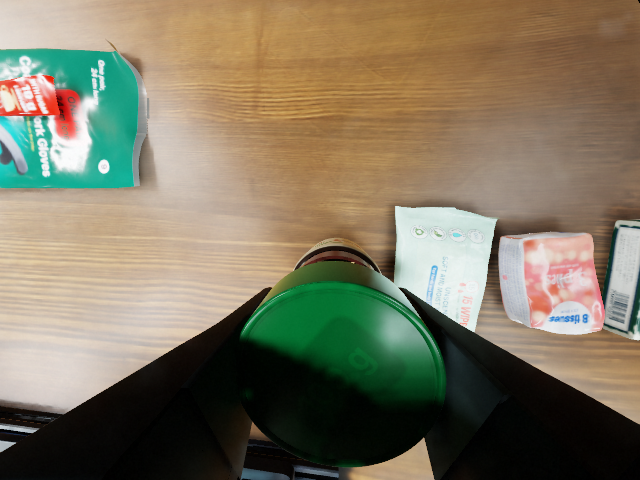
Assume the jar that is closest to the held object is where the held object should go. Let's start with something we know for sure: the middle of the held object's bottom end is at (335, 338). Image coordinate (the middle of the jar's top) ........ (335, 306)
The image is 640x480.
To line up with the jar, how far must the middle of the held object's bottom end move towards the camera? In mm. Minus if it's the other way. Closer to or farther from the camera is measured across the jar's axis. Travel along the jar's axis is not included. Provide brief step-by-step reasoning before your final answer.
Leading end at (335, 338), jar at (335, 306)
Gap along the axis ≈ 29.5 mm
Pushed straight on, it lands at (336, 307)
Its miss has a component of 0.4 px further from the camera
Scale that way ≈ 1.68 px/mm
Offset = 0.4 / 1.68 = 0.2 mm
So: 0.2
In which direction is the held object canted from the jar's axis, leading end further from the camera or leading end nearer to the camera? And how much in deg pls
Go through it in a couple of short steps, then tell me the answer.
If it were straight, the held object would be seen about 33° from end-on
It's seen about 37° from end-on
Its rear end leans 37 - 33 = 4° further from the camera, so its leading end points nearer to the camera
So: nearer, 4°
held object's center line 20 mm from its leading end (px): (333, 382)
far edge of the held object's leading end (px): (331, 406)
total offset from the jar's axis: 0.7 mm
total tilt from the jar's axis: 4°
